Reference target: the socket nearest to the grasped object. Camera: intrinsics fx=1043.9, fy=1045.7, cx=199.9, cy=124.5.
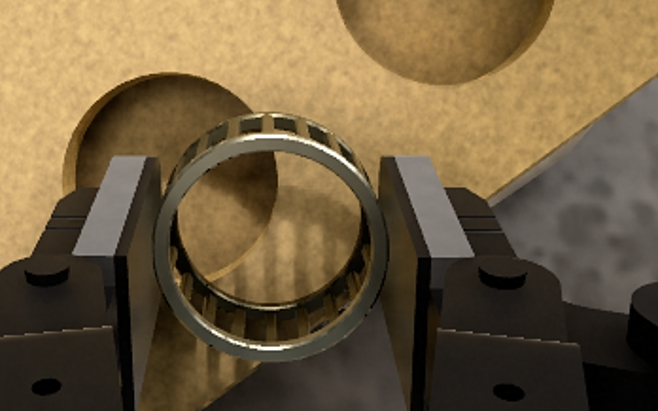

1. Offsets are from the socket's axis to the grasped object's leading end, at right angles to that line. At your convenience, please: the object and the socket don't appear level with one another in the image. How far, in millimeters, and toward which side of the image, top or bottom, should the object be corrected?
Toward the top, 5 mm
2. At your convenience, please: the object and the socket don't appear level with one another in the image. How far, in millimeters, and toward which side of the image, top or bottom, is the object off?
Toward the bottom, 5 mm
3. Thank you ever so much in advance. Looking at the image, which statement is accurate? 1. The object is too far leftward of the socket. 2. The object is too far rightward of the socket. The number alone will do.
2
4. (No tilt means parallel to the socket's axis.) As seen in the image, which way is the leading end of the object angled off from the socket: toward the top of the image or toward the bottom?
top
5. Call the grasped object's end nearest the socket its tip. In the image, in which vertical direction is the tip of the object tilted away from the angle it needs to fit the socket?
Up
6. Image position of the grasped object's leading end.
[268, 216]
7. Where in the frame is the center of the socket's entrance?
[169, 181]
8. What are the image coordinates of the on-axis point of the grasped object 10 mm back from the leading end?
[269, 234]
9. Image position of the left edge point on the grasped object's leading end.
[162, 215]
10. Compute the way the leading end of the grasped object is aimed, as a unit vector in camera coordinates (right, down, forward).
[0.06, -0.19, 0.98]
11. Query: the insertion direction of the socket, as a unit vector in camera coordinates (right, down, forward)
[0.08, 0.00, 1.00]
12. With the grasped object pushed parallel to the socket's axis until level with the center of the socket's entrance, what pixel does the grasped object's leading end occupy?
[269, 213]
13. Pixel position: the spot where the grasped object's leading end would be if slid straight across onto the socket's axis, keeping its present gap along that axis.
[166, 182]
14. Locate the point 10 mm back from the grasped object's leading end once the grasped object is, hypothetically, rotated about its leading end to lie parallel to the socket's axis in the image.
[267, 222]
